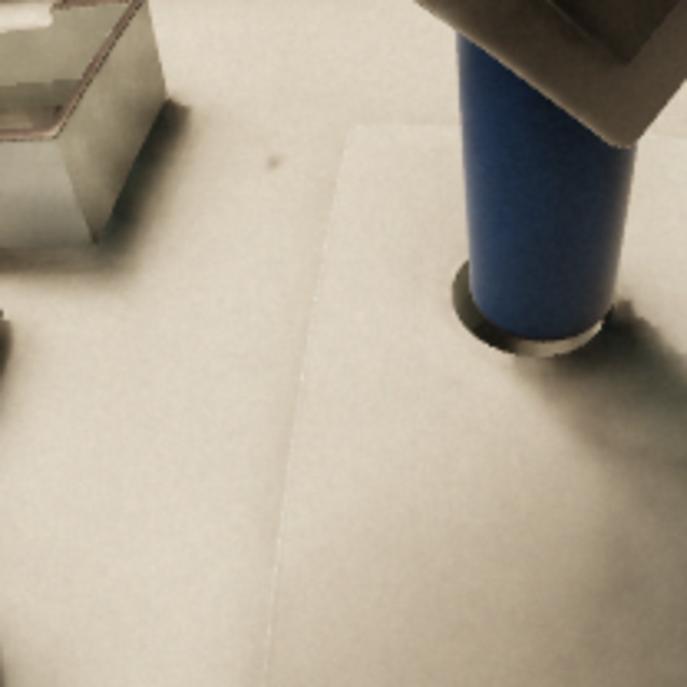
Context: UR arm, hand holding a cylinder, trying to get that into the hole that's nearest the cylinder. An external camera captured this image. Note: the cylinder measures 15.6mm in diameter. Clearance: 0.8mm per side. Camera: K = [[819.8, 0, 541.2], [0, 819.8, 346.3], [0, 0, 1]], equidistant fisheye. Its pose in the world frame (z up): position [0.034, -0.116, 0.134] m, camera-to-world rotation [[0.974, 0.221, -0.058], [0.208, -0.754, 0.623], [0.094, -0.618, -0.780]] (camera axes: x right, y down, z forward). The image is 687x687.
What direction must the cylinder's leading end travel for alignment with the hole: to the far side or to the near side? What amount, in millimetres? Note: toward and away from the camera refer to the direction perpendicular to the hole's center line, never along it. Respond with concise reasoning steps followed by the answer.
Bottom at (542, 285), hole at (530, 293)
Gap along the axis ≈ 2.7 mm
Pushed straight in, it lands at (540, 301)
Its miss has a component of 6.3 px to the near side
Scale that way ≈ 6.72 px/mm
Offset = 6.3 / 6.72 = 0.9 mm
Answer: Far side, 0.9 mm
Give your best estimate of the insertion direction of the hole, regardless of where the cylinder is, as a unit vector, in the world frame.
[0.00, 0.00, -1.00]
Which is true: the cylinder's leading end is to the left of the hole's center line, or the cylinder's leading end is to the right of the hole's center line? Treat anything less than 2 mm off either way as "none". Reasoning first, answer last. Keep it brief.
Bottom at (542, 285), hole at (530, 293)
Gap along the axis ≈ 2.7 mm
Pushed straight in, it lands at (540, 301)
Its miss has a component of 11.3 px right
Scale that way ≈ 9.06 px/mm
Offset = 11.3 / 9.06 = 1.2 mm
Answer: none
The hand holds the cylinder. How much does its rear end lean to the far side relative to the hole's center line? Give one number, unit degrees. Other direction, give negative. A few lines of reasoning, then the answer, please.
If it were straight, the cylinder would be seen about 43° from end-on
It's seen about 38° from end-on
Its rear end leans 43 - 38 = 5° to the near side, so its bottom points to the far side
Answer: -5
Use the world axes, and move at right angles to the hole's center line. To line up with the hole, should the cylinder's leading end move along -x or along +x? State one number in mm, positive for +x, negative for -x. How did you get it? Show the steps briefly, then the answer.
Move right ≈ -1.2 mm, along [0.99, 0.12, 0.00]
Move to the far side ≈ 0.9 mm, along [-0.12, 0.99, 0.00]
x: -1.2 × 0.99 + 0.9 × -0.12 = -1.3 mm
Answer: -1.3
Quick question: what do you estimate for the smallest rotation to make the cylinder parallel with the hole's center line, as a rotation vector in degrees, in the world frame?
[-5, 3, 0]
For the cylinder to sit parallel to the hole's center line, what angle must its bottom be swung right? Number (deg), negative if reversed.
-3
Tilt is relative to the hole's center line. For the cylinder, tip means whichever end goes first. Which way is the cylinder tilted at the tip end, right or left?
Right
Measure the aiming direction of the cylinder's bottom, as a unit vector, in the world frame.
[0.05, 0.09, -0.99]
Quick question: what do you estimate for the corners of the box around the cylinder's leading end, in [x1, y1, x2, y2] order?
[470, 231, 614, 345]
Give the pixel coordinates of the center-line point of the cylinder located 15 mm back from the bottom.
(547, 186)
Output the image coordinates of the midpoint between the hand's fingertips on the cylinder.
(584, 26)
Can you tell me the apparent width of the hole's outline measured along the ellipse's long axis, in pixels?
155 px
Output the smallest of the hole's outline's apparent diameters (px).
114 px
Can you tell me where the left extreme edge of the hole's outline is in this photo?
(453, 283)
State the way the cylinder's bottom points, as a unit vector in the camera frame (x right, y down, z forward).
[-0.03, 0.56, 0.83]
